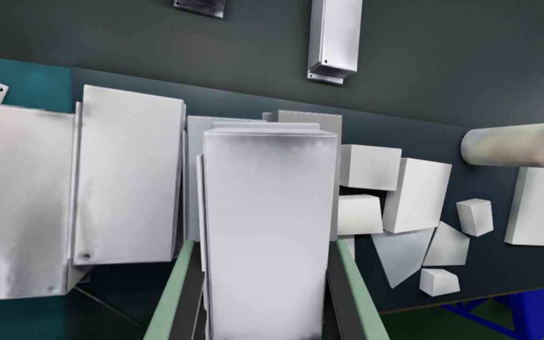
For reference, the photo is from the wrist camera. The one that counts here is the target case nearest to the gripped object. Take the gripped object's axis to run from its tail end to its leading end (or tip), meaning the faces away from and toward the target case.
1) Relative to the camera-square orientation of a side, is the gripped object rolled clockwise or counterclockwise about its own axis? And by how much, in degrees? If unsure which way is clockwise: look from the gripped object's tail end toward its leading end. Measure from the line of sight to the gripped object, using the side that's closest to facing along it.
3° clockwise
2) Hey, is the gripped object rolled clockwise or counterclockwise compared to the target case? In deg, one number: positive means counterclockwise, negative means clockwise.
1
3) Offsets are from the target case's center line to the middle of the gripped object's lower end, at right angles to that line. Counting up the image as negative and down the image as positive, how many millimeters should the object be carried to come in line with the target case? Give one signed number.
-12 mm
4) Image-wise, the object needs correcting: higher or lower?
Higher
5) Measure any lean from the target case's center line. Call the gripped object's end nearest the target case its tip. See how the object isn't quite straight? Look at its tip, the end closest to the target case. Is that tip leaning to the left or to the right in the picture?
Right
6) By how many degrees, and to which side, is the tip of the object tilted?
14° to the right
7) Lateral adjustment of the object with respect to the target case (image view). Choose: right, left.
Left
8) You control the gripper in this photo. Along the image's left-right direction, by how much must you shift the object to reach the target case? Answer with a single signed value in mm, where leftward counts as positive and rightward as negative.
+17 mm
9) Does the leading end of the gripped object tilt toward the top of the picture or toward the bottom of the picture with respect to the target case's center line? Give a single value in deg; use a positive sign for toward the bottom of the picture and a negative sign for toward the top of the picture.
-9
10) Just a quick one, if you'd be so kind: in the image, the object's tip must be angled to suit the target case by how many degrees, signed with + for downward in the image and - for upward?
+9°
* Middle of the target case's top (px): (226, 195)
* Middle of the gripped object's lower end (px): (264, 225)
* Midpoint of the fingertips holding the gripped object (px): (265, 248)
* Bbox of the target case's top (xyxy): [181, 114, 267, 276]
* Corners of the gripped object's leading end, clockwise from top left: (211, 121), (319, 123), (307, 309), (218, 311)
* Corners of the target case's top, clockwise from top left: (181, 114), (267, 119), (265, 265), (182, 276)
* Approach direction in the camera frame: [-0.30, -0.07, 0.95]
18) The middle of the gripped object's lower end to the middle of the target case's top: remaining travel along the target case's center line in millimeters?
Unclear when looking along the axis: roughly 17 to 34 mm. A look from the side would settle it.
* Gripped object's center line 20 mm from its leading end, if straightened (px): (275, 237)
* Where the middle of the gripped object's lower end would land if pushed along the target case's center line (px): (252, 211)
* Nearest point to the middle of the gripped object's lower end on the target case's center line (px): (233, 206)
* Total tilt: 17°
